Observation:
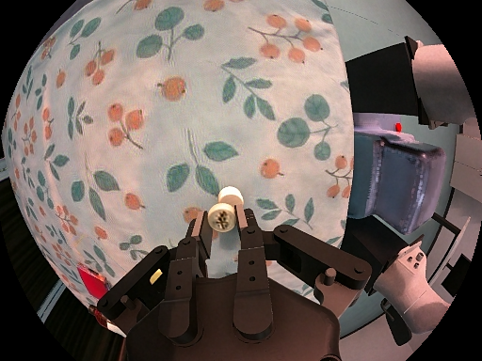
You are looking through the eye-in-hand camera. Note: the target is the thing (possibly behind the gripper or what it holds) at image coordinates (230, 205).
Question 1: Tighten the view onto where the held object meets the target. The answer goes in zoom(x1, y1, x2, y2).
zoom(150, 180, 250, 280)
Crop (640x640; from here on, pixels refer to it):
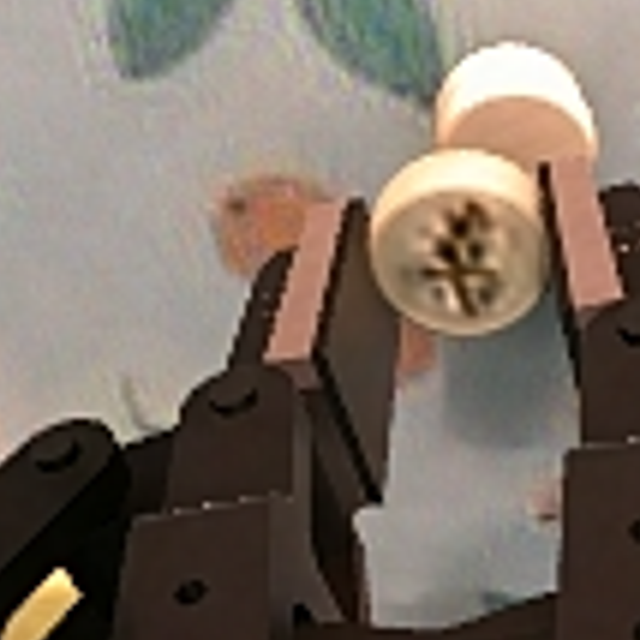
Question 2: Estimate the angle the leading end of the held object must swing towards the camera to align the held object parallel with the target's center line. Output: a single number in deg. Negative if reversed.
2
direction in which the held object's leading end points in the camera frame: [-0.08, -0.29, 0.95]
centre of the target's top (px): (516, 162)
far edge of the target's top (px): (516, 231)
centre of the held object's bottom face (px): (463, 226)
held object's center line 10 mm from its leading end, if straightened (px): (462, 266)
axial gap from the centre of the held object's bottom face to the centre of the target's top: 16.2 mm
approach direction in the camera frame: [-0.09, -0.32, 0.94]
